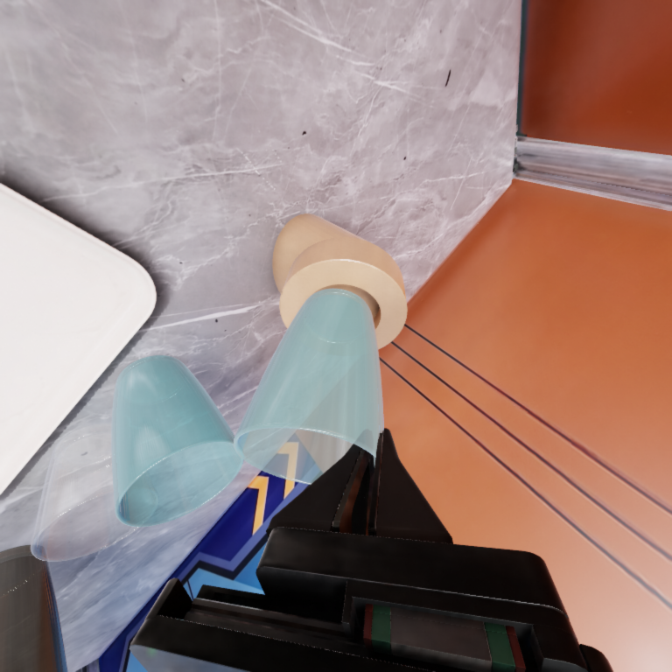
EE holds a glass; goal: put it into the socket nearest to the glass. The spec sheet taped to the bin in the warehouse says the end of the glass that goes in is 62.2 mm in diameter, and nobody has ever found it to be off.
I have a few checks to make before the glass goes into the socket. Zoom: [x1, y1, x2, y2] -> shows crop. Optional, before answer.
[190, 220, 490, 520]
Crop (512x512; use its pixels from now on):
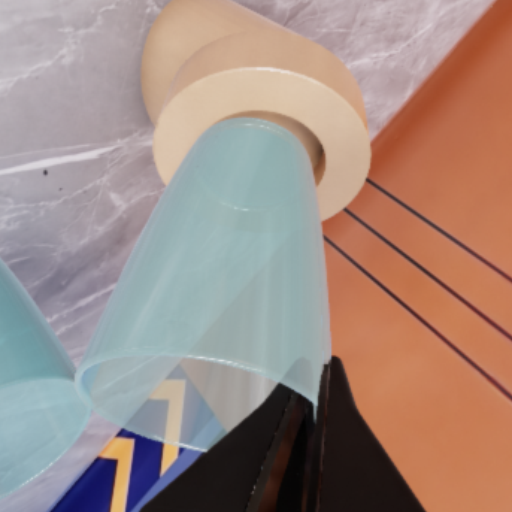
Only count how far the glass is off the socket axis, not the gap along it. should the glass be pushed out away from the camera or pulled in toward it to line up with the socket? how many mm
pushed out away from the camera, 8 mm
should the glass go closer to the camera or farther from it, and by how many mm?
farther from the camera, 8 mm
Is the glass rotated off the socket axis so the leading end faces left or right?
Right
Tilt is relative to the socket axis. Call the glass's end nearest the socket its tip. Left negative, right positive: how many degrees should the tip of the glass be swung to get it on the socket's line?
-3.3°
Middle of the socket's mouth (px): (260, 164)
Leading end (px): (251, 164)
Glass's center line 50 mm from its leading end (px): (234, 248)
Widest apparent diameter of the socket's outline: 131 px
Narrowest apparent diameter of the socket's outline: 98 px
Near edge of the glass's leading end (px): (255, 116)
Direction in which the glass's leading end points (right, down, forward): [0.14, -0.72, 0.68]
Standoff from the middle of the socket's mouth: 9 mm
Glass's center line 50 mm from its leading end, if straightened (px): (241, 248)
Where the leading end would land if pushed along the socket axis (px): (252, 151)
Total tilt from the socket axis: 3.3°
